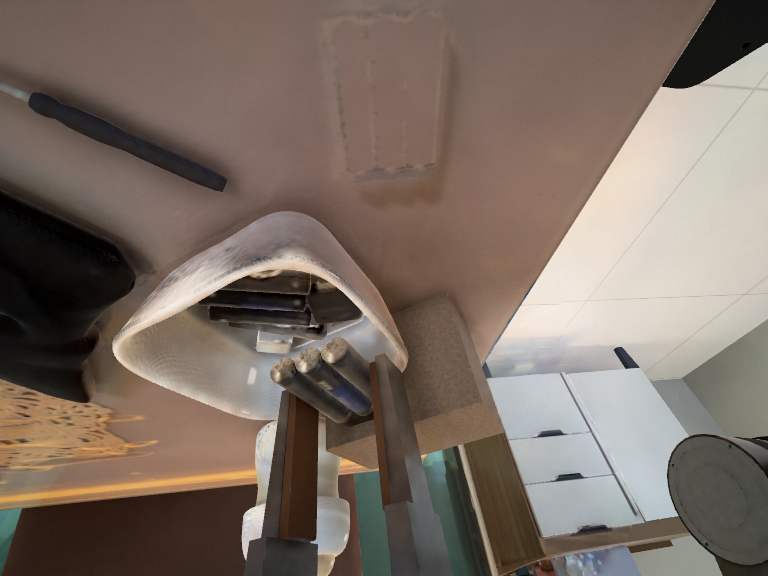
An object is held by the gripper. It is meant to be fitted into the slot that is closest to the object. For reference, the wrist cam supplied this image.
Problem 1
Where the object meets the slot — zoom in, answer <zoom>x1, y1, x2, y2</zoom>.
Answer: <zoom>260, 300, 500, 540</zoom>
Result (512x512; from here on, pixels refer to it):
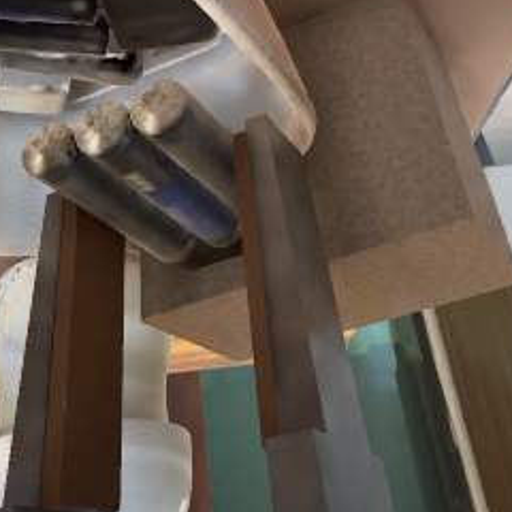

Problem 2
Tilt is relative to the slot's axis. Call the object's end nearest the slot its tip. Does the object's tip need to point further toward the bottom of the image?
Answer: No

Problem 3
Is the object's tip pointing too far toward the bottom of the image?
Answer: Yes

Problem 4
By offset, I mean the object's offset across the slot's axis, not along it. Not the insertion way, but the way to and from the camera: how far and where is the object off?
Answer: 6 mm too close to the camera

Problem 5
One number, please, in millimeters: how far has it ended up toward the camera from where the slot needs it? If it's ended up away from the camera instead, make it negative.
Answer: +6 mm
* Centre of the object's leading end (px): [226, 225]
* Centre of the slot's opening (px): [237, 230]
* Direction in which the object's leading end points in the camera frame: [0.43, 0.60, 0.68]
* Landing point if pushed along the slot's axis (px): [255, 245]
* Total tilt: 2.5°
